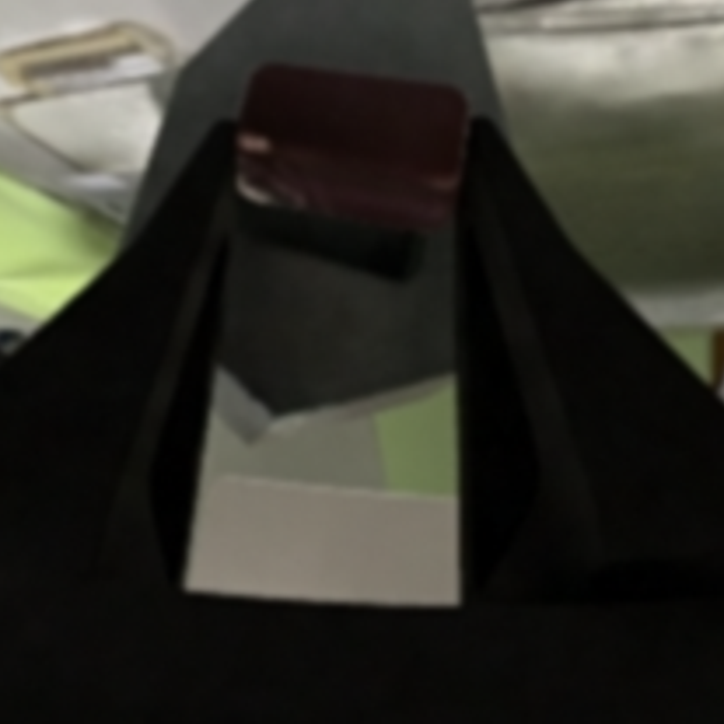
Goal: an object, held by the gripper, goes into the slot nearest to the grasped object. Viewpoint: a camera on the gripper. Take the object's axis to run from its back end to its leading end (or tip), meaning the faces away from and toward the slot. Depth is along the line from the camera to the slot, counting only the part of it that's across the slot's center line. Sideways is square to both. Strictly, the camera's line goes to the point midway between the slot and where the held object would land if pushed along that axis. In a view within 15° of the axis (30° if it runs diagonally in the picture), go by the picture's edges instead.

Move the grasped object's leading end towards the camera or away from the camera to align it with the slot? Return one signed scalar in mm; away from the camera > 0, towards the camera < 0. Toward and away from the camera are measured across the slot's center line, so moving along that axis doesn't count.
0
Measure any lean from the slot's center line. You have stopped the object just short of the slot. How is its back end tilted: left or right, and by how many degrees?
Left, 15°
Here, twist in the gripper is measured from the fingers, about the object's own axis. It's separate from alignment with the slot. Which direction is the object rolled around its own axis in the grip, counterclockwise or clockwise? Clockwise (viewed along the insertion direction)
clockwise
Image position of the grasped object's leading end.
(349, 177)
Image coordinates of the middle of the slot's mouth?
(328, 214)
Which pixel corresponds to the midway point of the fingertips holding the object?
(351, 148)
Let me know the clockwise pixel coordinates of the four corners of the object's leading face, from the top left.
(261, 119), (459, 150), (443, 239), (238, 203)
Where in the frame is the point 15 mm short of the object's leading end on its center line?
(340, 136)
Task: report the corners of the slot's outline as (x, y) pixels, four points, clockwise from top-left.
(241, 141), (436, 198), (417, 287), (214, 229)
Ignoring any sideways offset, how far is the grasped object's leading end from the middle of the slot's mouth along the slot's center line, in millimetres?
16 mm
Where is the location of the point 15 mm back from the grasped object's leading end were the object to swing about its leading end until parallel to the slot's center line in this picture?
(371, 139)
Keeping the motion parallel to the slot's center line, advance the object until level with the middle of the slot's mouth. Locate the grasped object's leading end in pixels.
(329, 212)
